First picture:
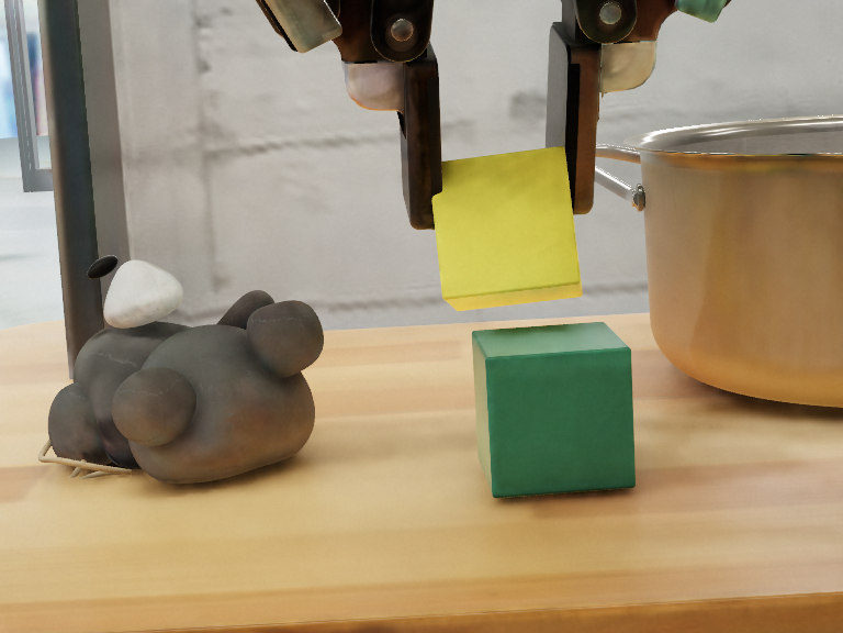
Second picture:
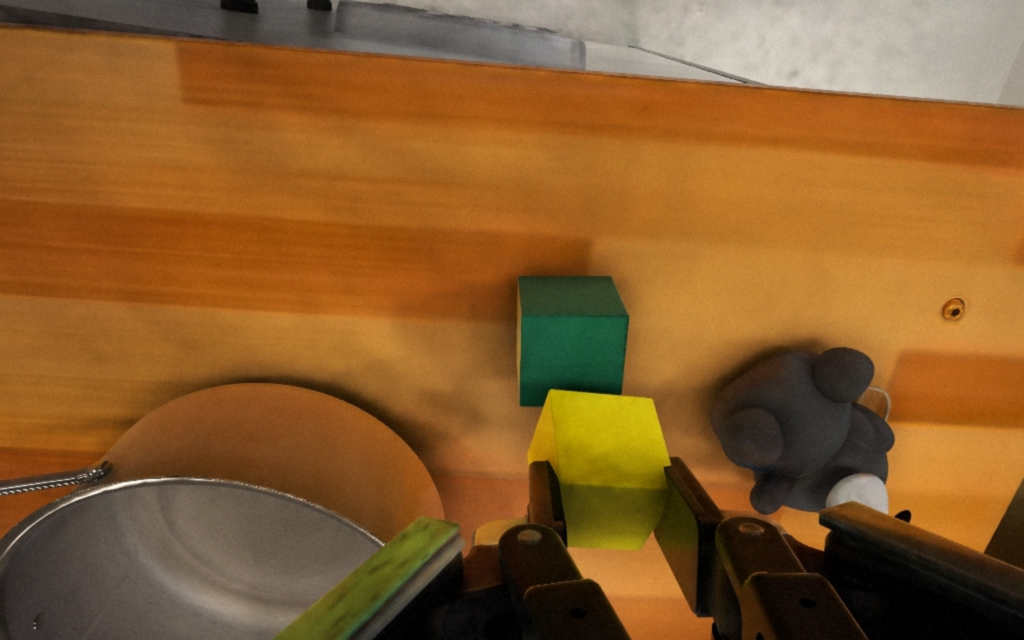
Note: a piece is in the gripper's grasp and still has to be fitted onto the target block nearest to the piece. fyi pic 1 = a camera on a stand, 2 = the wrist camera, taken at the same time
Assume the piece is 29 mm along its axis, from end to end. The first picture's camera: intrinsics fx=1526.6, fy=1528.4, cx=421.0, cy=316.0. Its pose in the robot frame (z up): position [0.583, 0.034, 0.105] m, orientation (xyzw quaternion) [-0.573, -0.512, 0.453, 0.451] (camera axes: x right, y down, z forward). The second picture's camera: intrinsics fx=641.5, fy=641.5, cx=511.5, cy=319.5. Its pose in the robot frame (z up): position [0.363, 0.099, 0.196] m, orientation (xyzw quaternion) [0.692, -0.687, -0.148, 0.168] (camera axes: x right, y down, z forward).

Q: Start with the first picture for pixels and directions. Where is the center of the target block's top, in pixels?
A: (547, 338)
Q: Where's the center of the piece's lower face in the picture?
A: (515, 298)
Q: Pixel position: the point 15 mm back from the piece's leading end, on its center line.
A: (507, 230)
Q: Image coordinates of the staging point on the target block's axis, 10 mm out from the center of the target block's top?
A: (545, 290)
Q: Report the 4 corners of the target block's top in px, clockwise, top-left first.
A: (470, 329), (605, 320), (632, 347), (484, 358)
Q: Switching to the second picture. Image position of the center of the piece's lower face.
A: (587, 426)
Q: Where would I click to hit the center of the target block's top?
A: (572, 363)
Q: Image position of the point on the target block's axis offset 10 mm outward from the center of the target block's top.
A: (577, 382)
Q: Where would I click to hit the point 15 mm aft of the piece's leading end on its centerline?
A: (595, 471)
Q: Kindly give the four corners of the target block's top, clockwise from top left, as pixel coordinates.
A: (520, 315), (630, 315), (621, 407), (518, 408)
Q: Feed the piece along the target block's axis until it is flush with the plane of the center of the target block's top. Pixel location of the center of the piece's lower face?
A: (584, 414)
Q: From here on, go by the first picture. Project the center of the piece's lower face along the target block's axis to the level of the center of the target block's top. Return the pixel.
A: (516, 324)
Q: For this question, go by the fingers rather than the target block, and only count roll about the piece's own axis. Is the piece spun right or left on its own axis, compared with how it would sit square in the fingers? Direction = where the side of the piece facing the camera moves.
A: Left
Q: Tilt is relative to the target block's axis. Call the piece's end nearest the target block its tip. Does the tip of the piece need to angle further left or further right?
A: Further left
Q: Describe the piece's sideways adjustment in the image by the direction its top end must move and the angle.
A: Right, 4°
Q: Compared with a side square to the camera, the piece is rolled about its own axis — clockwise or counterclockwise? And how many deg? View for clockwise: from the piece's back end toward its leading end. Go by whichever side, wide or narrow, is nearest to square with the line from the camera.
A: 3° clockwise
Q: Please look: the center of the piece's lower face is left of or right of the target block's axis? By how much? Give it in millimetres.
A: 6.5 mm left
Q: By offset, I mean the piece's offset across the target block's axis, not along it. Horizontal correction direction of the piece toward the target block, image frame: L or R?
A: R
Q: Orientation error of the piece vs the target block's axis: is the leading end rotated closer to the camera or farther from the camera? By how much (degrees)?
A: 16° closer
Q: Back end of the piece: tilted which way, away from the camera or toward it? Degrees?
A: Away from the camera, 16°
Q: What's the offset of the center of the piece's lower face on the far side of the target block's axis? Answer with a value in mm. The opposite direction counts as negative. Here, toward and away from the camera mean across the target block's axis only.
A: 16.4
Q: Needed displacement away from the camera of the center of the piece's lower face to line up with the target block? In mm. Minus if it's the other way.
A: -16.4
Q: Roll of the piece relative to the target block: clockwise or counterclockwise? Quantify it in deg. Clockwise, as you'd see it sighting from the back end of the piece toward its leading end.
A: 10° clockwise
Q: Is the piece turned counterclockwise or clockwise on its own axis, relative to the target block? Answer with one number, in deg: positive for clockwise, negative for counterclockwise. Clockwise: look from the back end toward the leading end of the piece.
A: 10
